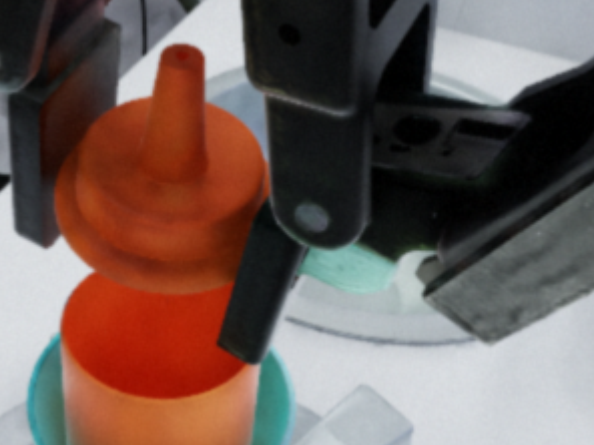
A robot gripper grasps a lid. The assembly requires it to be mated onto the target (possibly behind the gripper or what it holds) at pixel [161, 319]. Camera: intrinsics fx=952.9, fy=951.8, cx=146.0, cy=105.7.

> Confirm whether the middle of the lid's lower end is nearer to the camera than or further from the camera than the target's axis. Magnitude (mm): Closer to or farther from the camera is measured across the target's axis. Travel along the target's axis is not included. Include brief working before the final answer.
Bottom at [167, 203], target at [161, 319]
Gap along the axis ≈ 26.0 mm
Pushed straight on, it lands at [163, 318]
Its miss has a component of 1.4 px further from the camera
Scale that way ≈ 4.33 px/mm
Offset = 1.4 / 4.33 = 0.3 mm
Answer: Further, 0.3 mm

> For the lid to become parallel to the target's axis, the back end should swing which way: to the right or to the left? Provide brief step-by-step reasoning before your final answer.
Bottom at [167, 203]
30 mm back along its center line: [182, 55]
If it were straight, that would be at [173, 39]
The difference has a component of 9.0 px to the right
At about 7.23 px/mm, that's 9.0 / 7.23 = 1.2 mm
Its back end leans asin(1.2 / 30) = 2° that way, so its bottom points to the left
Answer: Left

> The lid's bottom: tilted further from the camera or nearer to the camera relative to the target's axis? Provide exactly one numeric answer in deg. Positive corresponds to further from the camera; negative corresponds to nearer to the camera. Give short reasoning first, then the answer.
Bottom at [167, 203]
30 mm back along its center line: [182, 55]
If it were straight, that would be at [173, 39]
The difference has a component of 14.5 px nearer to the camera
At about 3.71 px/mm, that's 14.5 / 3.71 = 3.9 mm
Its back end leans asin(3.9 / 30) = 7° that way, so its bottom points further from the camera
Answer: 7
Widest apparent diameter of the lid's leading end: 226 px
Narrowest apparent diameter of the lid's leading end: 167 px
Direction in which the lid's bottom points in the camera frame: [-0.05, 0.74, 0.67]
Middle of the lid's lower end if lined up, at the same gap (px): [165, 204]
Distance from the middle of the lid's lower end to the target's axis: 0.4 mm
